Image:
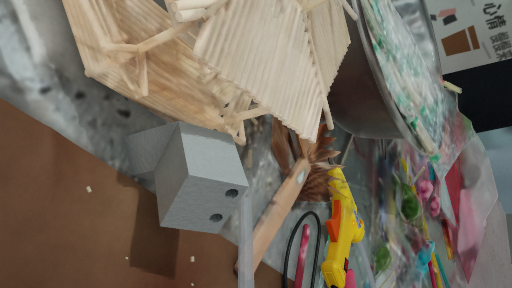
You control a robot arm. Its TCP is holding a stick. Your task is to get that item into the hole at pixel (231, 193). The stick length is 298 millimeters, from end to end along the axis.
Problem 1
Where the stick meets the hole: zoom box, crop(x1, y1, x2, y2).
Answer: crop(180, 170, 280, 270)
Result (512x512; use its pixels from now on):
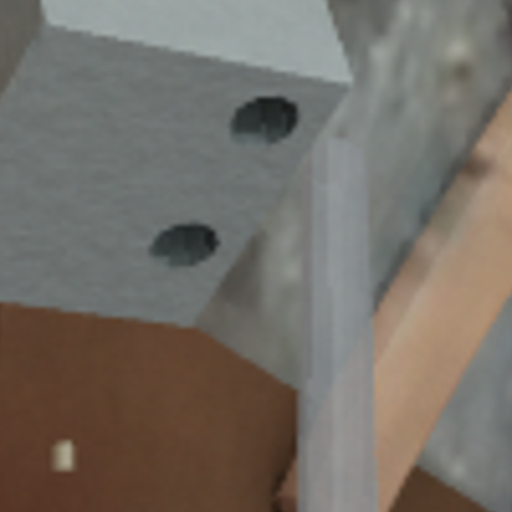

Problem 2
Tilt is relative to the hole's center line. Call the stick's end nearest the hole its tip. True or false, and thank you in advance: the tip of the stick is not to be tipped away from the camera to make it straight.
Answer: True

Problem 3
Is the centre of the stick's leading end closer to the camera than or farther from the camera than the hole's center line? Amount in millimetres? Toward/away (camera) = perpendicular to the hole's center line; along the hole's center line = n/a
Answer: farther, 8.6 mm

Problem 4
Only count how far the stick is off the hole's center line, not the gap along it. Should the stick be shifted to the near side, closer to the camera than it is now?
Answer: Yes

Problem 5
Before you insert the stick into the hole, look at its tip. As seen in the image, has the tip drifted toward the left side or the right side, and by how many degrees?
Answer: The right side, 9.9 degrees

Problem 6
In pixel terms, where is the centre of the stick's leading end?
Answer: (335, 162)

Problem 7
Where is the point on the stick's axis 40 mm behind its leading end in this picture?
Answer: (337, 407)

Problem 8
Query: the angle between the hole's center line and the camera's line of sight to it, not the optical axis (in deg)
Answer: 48.6 degrees

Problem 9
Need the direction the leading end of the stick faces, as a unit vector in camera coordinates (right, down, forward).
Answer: [-0.03, -0.46, 0.89]

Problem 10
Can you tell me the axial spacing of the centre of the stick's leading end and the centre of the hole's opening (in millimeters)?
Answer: 1.3 mm

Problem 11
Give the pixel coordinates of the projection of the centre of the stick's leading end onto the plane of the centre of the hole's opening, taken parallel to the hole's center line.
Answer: (332, 154)
